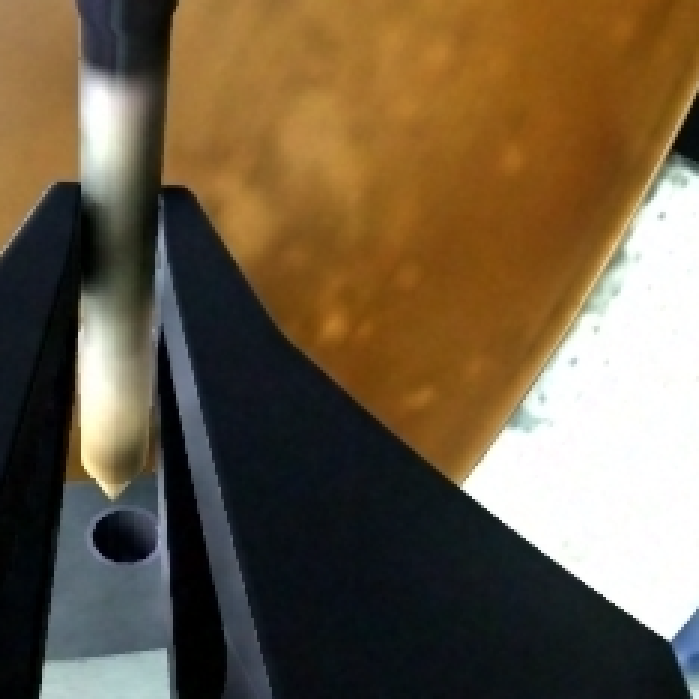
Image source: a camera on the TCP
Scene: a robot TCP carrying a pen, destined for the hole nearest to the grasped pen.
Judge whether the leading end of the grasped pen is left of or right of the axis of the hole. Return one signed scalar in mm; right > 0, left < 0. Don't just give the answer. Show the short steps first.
Leading end at (113, 497), hole at (125, 536)
Gap along the axis ≈ 2.5 mm
Pushed straight in, it lands at (113, 504)
Its miss has a component of 12.7 px left
Scale that way ≈ 6.53 px/mm
Offset = 12.7 / 6.53 = 1.9 mm
So: -1.9
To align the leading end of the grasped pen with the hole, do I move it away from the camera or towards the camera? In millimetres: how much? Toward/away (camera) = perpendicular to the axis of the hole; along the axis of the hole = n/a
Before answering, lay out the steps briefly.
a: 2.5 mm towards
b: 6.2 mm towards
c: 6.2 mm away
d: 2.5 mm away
Leading end at (113, 497), hole at (125, 536)
Gap along the axis ≈ 2.5 mm
Pushed straight in, it lands at (113, 504)
Its miss has a component of 31.6 px away from the camera
Scale that way ≈ 5.1 px/mm
Offset = 31.6 / 5.1 = 6.2 mm
So: b
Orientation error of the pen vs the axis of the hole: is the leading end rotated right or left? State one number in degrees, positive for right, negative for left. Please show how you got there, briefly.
Leading end at (113, 497)
50 mm back along its center line: (117, 311)
If it were straight, that would be at (112, 311)
The difference has a component of 5.2 px right
At about 8.31 px/mm, that's 5.2 / 8.31 = 0.6 mm
Its back end leans asin(0.6 / 50) = 1° that way, so its leading end points left
So: -1
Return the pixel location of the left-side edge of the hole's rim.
(91, 535)
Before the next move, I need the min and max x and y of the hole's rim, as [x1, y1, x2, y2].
[92, 509, 159, 562]
